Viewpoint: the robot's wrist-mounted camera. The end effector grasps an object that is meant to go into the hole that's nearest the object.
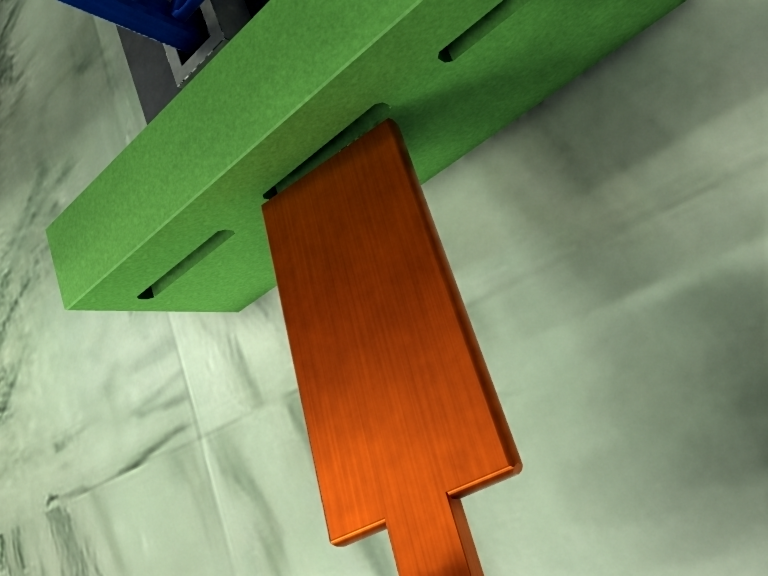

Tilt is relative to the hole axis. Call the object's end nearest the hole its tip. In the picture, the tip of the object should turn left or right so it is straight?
left
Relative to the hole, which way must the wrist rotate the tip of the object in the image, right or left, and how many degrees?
Left, 4 degrees
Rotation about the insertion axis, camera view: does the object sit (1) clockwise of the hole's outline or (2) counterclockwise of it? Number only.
1
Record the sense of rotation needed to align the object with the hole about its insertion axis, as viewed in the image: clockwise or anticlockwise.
anticlockwise
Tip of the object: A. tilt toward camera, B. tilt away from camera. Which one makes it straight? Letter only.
A
